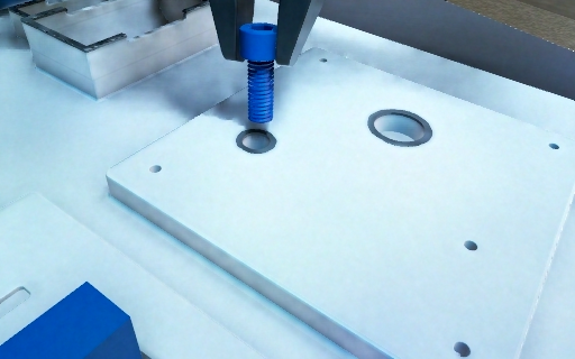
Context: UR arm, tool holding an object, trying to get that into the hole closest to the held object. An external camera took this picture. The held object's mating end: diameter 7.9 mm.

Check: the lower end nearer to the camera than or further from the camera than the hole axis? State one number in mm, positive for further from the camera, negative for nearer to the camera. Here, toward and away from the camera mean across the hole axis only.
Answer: 4.5
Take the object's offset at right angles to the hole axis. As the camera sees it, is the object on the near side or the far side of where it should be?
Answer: the far side
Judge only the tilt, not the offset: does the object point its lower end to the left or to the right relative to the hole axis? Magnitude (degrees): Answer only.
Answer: 1° right
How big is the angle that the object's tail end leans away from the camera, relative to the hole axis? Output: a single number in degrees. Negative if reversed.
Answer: 9
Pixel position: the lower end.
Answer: (260, 118)
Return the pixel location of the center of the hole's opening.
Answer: (256, 140)
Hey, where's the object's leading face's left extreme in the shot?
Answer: (247, 118)
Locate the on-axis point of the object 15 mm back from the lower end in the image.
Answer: (260, 72)
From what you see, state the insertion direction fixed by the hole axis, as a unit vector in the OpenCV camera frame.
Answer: [-0.06, 0.75, 0.66]
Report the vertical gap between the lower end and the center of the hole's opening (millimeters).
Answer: 5.3
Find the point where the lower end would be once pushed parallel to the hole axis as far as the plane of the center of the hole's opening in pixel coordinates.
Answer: (260, 132)
